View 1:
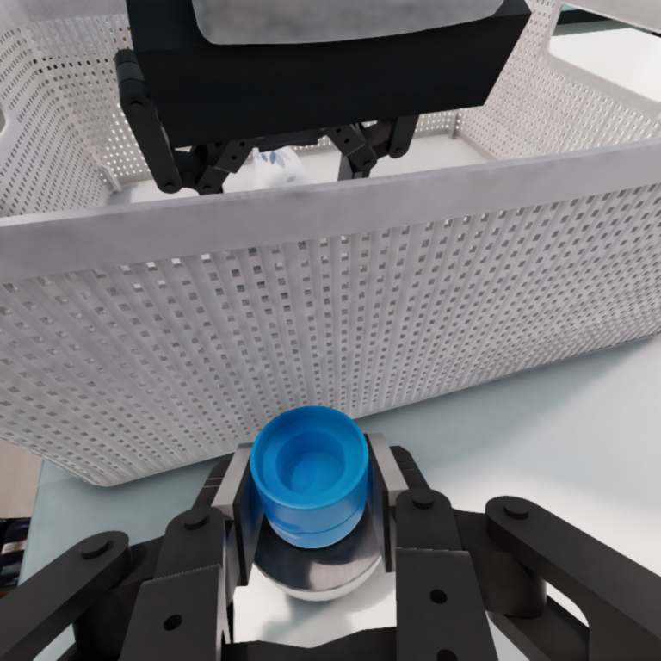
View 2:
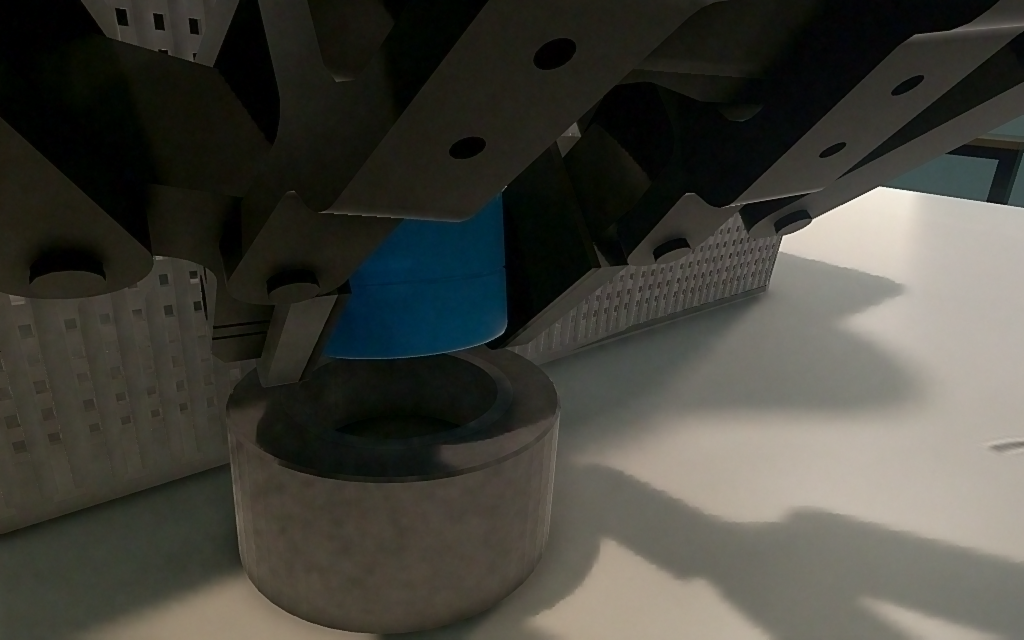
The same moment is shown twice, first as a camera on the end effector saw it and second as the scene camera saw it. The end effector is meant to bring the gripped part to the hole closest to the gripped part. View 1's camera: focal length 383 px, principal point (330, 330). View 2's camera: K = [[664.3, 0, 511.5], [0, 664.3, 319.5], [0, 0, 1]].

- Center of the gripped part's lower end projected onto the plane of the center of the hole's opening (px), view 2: (410, 395)
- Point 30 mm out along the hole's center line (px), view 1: (310, 463)
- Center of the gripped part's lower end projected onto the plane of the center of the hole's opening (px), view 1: (317, 505)
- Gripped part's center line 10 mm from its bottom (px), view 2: (405, 279)
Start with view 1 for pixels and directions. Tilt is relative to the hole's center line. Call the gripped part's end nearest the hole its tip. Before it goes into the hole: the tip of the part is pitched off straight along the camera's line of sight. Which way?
Toward the lens
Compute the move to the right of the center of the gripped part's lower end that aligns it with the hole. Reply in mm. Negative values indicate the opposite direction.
0
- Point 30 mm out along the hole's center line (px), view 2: (400, 218)
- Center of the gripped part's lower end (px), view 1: (316, 496)
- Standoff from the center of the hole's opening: 10 mm
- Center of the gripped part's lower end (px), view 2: (410, 338)
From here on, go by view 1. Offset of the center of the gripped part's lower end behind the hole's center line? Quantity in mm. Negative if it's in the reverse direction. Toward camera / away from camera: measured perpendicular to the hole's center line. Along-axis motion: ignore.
-3
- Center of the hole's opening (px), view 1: (315, 495)
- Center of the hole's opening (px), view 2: (400, 387)
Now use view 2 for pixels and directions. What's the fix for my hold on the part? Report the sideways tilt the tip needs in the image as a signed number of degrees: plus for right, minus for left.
-5°
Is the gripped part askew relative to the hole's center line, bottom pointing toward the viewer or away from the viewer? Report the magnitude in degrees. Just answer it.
11° toward
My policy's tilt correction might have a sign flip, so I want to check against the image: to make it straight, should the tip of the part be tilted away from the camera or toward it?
The tip should be tilted away from the camera.
